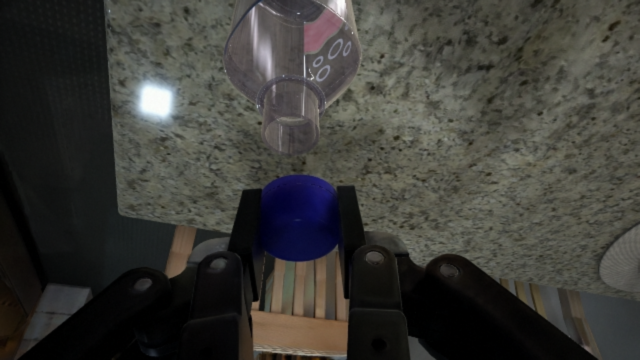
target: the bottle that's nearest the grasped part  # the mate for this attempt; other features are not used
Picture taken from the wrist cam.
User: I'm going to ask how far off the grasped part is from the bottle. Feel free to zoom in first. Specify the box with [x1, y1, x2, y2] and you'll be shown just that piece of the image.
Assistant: [180, 90, 400, 310]
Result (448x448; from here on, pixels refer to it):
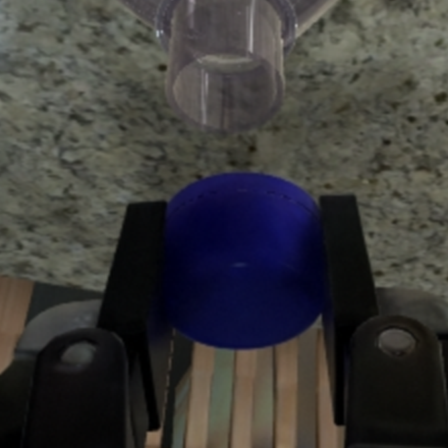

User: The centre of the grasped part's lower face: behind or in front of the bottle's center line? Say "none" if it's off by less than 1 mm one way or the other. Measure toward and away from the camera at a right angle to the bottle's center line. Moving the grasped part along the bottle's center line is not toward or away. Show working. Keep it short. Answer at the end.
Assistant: Leading end at (242, 224), bottle at (225, 93)
Gap along the axis ≈ 32.6 mm
Pushed straight on, it lands at (242, 102)
Its miss has a component of 9.2 px away from the viewer
Scale that way ≈ 3.39 px/mm
Offset = 9.2 / 3.39 = 2.7 mm
Answer: behind

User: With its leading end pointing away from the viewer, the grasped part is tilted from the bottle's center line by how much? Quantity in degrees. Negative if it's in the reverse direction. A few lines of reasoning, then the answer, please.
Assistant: Leading end at (242, 224)
10 mm back along its center line: (242, 268)
If it were straight, that would be at (242, 268)
The difference has a component of 0.7 px toward the viewer
At about 3.09 px/mm, that's 0.7 / 3.09 = 0.2 mm
Its rear end leans asin(0.2 / 10) = 1° that way, so its leading end points away from the viewer
Answer: 1
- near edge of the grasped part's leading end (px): (244, 170)
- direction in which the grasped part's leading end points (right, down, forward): [-0.04, -0.75, 0.66]
